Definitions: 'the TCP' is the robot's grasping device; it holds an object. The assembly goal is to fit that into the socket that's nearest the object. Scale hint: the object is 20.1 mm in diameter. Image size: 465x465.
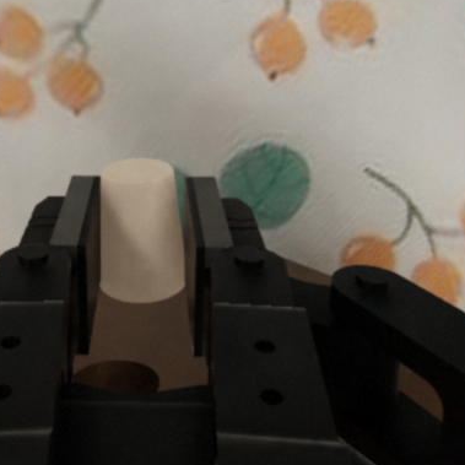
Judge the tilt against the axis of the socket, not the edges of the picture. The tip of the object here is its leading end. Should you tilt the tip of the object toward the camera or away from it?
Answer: toward
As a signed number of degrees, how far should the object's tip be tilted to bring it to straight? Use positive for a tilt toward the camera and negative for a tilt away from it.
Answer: +7.6°
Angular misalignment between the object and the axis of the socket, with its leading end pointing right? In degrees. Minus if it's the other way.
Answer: 0.3
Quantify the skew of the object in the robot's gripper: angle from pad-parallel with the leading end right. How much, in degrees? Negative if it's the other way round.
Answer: 3.1
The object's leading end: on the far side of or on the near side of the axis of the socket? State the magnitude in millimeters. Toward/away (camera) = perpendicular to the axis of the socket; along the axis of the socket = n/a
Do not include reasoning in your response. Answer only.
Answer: Near side, 2.9 mm
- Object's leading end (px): (143, 280)
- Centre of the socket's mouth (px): (113, 383)
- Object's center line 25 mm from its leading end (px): (137, 177)
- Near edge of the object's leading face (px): (145, 304)
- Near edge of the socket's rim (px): (113, 410)
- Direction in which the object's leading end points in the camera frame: [0.05, 0.97, 0.26]
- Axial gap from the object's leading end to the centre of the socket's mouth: 26.1 mm
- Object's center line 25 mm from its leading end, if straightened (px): (137, 172)
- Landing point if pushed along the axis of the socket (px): (148, 388)
